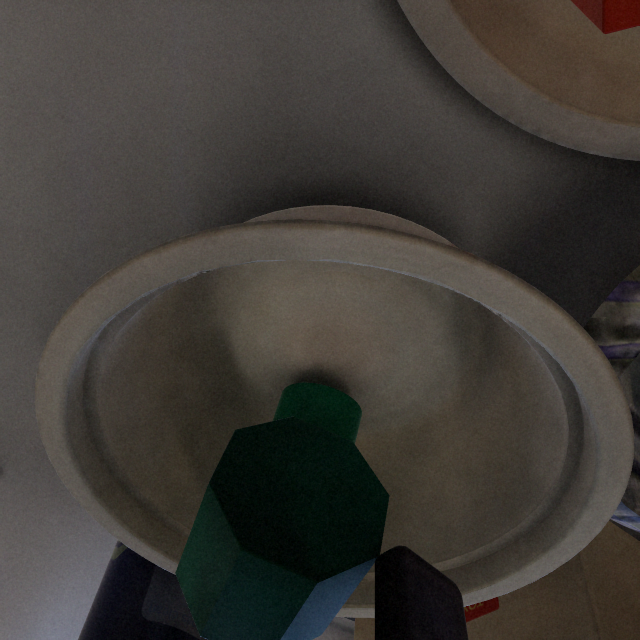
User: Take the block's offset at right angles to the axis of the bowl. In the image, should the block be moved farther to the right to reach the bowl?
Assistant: Yes
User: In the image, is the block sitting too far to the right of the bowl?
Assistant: No
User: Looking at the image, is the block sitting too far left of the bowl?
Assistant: Yes
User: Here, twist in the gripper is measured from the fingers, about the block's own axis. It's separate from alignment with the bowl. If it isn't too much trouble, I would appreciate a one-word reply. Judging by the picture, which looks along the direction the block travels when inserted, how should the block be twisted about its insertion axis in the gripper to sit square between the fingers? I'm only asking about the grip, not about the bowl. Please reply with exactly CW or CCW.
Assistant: CW
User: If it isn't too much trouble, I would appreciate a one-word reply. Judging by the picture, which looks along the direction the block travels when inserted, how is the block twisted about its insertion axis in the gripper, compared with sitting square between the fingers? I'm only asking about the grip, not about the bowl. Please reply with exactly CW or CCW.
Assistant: CCW
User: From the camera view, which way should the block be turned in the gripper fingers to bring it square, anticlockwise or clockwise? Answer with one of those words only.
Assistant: clockwise
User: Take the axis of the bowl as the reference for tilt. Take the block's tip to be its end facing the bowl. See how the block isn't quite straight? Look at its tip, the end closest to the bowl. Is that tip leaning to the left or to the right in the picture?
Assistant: Right
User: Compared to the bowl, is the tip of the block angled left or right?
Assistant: Right.
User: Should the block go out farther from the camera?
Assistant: Yes
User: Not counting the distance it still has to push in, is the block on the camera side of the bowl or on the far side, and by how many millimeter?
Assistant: On the camera side, 4 mm.
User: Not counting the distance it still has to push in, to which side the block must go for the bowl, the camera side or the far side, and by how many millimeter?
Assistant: To the far side, 4 mm.
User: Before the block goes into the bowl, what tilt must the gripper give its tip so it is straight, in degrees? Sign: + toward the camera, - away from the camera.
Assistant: +5°
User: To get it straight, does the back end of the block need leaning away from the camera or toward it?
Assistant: Away from the camera
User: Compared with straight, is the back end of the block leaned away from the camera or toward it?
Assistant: Toward the camera
